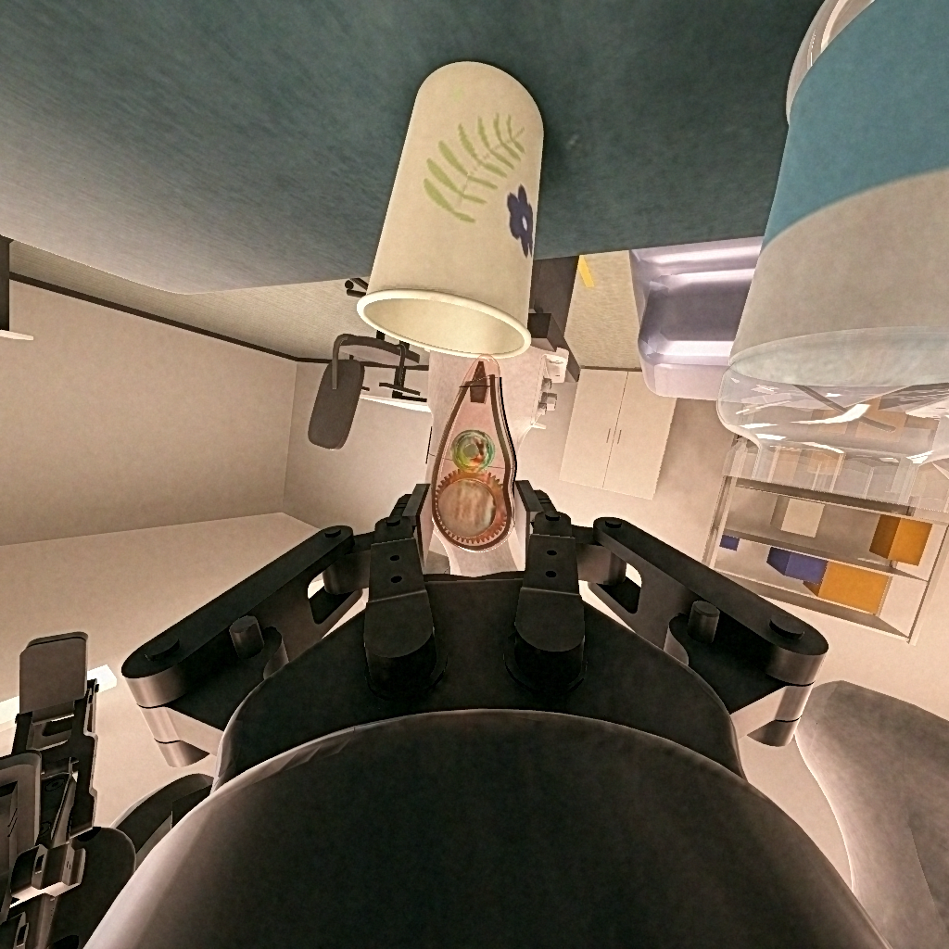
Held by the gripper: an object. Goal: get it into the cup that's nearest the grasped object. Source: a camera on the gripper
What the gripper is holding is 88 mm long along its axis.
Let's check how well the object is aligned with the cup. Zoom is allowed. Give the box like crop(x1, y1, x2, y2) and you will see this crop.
crop(340, 130, 820, 610)
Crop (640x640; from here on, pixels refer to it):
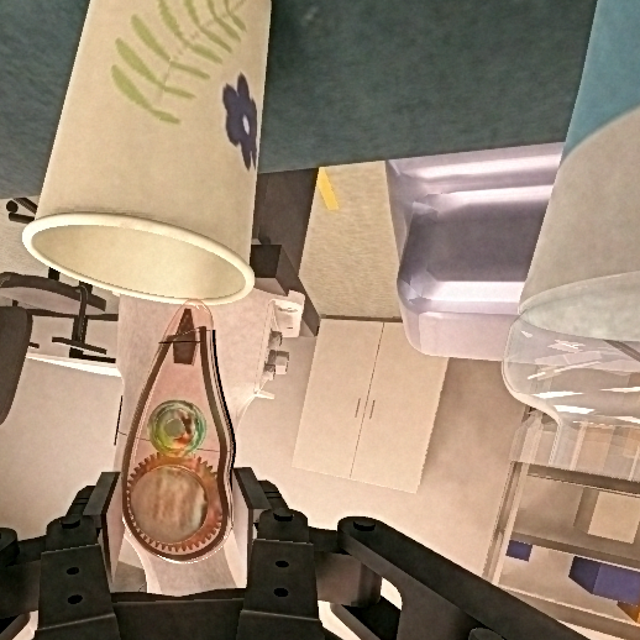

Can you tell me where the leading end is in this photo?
x=196, y=301

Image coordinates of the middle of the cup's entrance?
x=144, y=272

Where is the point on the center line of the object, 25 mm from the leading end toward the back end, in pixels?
x=191, y=378

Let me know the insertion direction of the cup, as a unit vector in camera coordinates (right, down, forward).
[0.17, -0.98, -0.12]

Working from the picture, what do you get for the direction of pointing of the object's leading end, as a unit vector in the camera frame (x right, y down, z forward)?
[0.07, -0.99, -0.13]

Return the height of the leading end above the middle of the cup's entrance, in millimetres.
6

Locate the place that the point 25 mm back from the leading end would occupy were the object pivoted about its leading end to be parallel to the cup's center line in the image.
x=183, y=377

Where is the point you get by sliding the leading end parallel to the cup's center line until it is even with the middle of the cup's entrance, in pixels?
x=199, y=282

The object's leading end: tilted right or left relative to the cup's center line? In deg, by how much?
6° left

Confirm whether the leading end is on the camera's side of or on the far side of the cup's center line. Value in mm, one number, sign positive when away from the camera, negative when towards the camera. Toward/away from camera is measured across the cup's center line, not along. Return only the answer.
-1

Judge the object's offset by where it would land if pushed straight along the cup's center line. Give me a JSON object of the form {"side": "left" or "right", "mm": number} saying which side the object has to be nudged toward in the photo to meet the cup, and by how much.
{"side": "left", "mm": 18}

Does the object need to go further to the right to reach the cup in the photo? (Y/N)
N
